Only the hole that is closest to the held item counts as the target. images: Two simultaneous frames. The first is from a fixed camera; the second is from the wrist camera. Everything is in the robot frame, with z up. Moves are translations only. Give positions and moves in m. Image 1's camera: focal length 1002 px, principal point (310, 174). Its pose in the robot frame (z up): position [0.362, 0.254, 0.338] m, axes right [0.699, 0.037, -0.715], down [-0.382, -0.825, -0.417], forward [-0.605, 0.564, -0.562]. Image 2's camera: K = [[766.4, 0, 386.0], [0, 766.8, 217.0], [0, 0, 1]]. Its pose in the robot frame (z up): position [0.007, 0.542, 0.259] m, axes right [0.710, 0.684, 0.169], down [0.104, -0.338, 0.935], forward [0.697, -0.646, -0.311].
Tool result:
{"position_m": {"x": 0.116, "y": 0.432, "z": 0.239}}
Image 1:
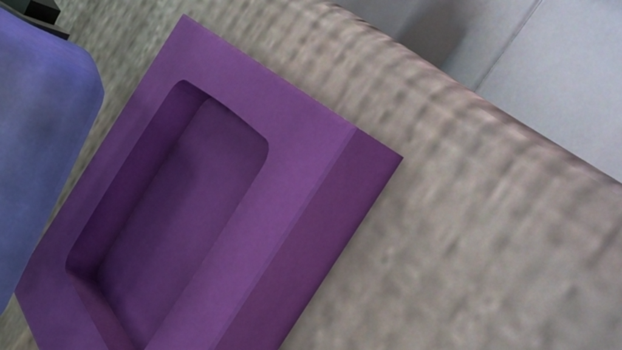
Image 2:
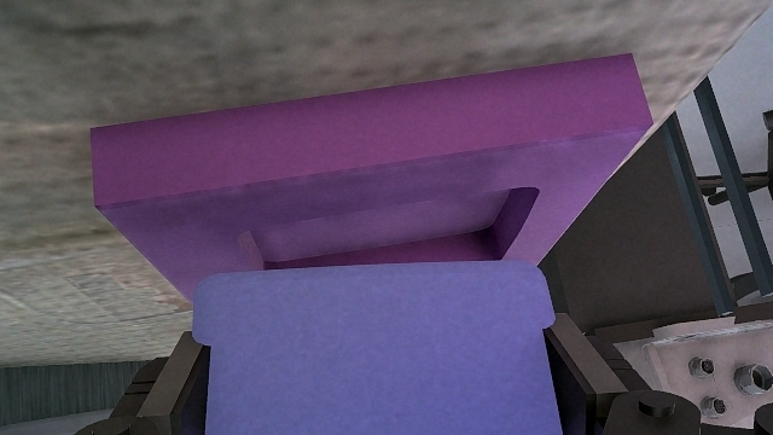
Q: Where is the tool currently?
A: {"x": 0.116, "y": 0.432, "z": 0.239}
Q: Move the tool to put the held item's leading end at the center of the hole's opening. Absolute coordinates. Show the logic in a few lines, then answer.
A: Now at {"x": 0.116, "y": 0.432, "z": 0.239}
Move by {"x": 0.020, "y": -0.009, "z": -0.024}
x: 0.116 + 0.020 = 0.136
y: 0.432 - 0.009 = 0.423
z: 0.239 - 0.024 = 0.215
Final answer: {"x": 0.136, "y": 0.423, "z": 0.215}
